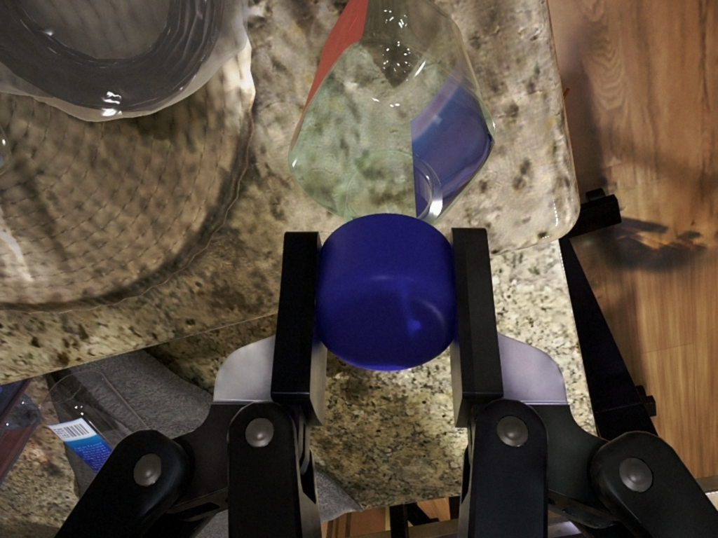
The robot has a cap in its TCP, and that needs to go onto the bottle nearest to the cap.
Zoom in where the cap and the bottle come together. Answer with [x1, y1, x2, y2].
[270, 10, 640, 380]
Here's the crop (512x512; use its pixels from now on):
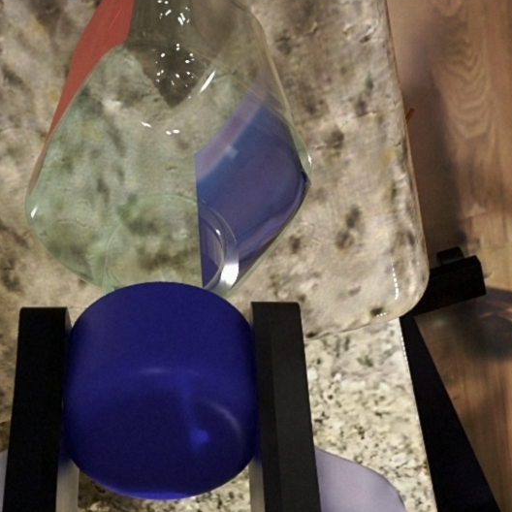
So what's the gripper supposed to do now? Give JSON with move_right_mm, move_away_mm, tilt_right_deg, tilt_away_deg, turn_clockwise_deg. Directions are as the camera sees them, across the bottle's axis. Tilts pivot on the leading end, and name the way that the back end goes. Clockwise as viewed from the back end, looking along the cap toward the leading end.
{"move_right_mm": 0.3, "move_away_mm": 7.3, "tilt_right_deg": 0, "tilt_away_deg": -6, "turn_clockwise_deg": 0}
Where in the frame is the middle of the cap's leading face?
(161, 355)
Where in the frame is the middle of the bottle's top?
(163, 297)
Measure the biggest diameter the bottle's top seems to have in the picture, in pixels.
127 px
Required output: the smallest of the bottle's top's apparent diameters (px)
107 px
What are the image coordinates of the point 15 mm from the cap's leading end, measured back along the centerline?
(160, 423)
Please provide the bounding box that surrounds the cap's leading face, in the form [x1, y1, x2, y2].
[67, 280, 256, 419]
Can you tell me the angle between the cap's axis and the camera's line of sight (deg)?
43°
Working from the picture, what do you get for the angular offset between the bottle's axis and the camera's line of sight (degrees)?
32°
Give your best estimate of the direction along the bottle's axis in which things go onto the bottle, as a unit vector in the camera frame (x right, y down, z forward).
[0.05, -0.60, 0.80]
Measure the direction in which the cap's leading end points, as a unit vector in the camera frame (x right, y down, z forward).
[0.04, -0.68, 0.73]
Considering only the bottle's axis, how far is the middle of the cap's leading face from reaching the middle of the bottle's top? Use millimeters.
29 mm
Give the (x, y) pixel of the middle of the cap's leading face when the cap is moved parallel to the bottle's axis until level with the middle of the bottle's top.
(162, 266)
